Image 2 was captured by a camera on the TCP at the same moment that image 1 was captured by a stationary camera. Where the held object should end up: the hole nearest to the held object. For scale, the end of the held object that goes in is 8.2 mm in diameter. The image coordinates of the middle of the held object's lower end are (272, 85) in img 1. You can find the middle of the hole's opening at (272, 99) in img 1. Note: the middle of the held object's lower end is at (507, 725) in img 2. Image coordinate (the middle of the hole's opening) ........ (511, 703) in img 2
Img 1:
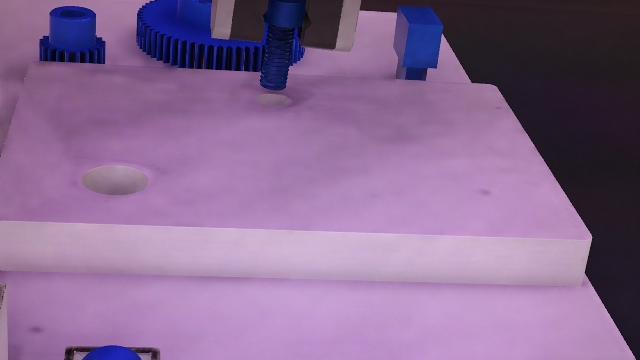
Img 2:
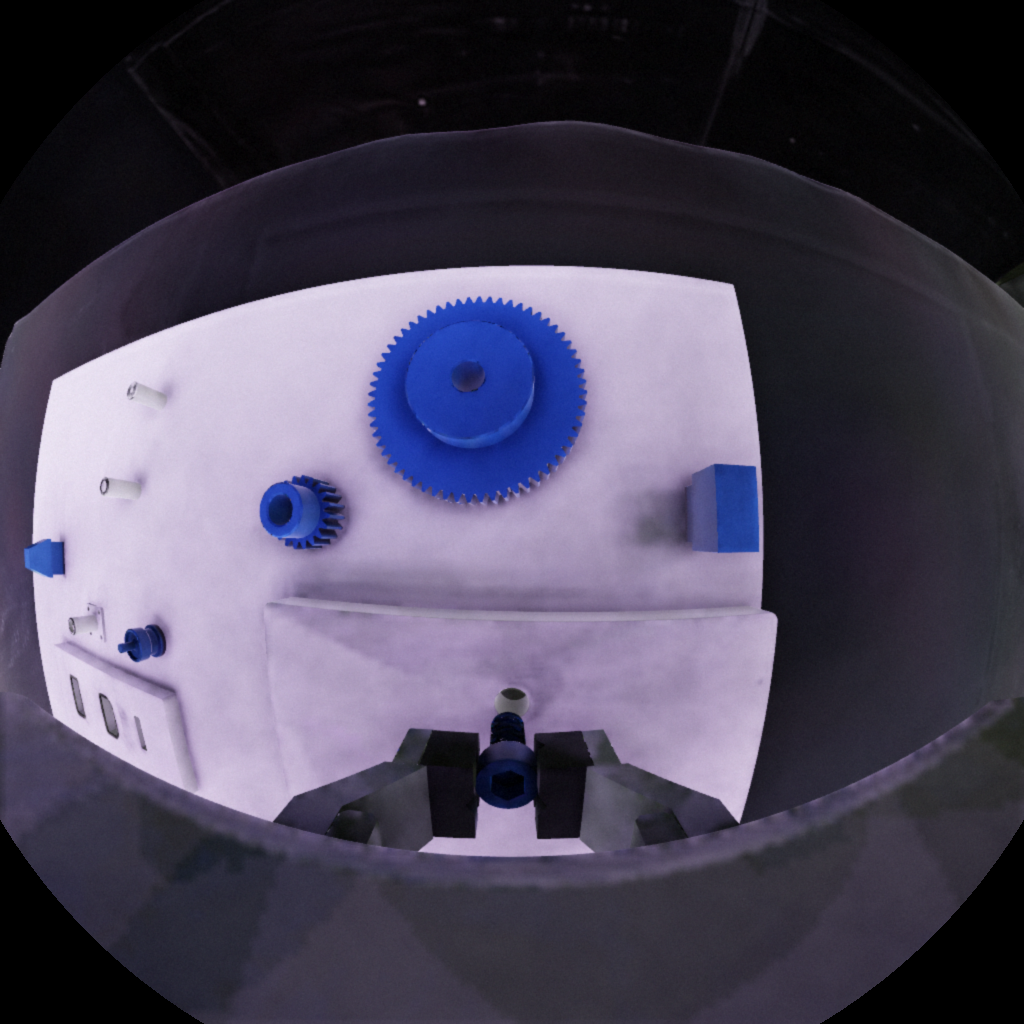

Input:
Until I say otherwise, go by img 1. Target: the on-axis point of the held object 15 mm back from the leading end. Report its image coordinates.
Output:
(279, 38)

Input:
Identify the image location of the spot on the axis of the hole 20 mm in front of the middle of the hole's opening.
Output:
(277, 37)

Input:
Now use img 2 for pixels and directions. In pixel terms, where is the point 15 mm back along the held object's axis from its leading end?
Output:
(507, 754)

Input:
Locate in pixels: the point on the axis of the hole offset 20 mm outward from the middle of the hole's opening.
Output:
(507, 737)

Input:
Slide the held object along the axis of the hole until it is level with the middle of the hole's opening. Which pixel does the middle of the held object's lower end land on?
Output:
(508, 715)

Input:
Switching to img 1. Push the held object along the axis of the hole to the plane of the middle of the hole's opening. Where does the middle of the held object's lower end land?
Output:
(271, 103)

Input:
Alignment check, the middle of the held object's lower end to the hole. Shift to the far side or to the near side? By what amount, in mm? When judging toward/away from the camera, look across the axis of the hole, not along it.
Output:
4 mm to the far side

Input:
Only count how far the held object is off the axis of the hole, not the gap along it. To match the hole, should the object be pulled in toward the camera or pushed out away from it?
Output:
Pushed out

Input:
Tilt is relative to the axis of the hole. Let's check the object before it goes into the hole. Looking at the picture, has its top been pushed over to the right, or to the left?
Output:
Right

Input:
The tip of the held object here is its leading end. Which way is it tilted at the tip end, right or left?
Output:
left

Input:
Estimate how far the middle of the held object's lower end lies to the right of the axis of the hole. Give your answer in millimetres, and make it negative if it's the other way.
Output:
0
